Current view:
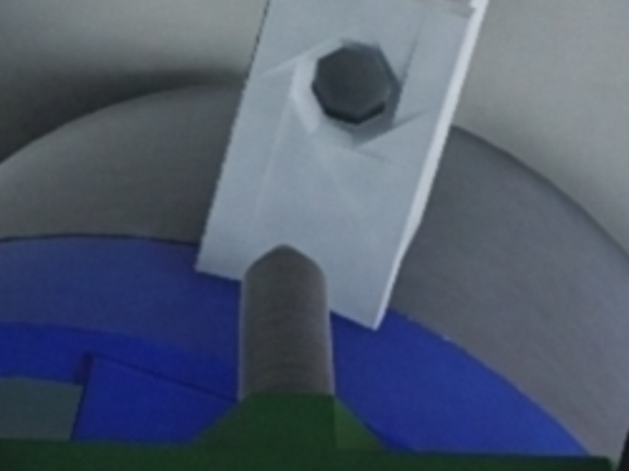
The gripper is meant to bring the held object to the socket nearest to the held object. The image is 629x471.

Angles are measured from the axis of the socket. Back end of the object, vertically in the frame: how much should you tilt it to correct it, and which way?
10°, up
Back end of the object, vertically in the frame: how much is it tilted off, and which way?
10°, down
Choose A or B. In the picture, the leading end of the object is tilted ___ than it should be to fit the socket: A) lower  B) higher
B
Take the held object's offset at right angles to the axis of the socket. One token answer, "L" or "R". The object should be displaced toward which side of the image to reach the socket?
L
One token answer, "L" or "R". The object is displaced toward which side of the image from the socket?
R
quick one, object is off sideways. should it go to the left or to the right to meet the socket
to the left
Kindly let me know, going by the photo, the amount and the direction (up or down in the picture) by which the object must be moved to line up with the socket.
Up, 4 mm
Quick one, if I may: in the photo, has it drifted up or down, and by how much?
Down, 4 mm
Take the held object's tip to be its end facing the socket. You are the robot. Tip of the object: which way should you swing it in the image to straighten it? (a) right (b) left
a
